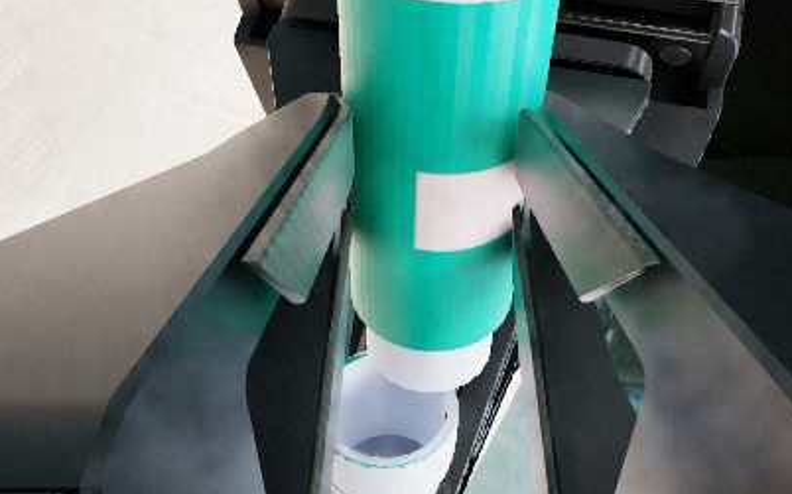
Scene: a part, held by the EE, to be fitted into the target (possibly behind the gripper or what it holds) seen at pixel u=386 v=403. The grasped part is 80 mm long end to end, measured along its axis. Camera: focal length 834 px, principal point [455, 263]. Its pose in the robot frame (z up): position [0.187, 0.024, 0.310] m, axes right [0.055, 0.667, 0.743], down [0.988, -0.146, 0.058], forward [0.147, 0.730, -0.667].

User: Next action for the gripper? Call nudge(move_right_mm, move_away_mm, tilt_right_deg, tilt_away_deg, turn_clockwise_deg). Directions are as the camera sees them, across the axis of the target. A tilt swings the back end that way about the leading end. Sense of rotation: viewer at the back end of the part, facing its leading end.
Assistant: nudge(-6.8, -2.0, 0, -1, 0)
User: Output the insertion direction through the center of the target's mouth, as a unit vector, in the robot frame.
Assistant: [0.78, 0.40, -0.48]
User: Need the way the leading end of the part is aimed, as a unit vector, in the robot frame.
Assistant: [0.79, 0.38, -0.48]
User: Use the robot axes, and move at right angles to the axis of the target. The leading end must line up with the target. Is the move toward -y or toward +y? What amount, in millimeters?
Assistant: 6.0 mm -y
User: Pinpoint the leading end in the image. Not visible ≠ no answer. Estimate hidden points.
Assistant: [428, 341]
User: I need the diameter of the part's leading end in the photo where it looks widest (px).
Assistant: 123
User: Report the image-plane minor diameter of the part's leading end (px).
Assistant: 96
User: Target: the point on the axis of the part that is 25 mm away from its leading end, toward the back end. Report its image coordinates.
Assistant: [435, 228]
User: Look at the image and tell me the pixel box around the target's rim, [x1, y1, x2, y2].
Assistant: [323, 353, 449, 458]
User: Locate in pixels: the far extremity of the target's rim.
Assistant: [388, 353]
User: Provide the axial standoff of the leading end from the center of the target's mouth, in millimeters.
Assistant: 14.8
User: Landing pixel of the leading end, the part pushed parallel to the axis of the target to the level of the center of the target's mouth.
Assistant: [426, 393]
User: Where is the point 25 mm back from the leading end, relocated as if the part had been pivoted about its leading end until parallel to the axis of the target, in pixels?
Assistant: [434, 230]
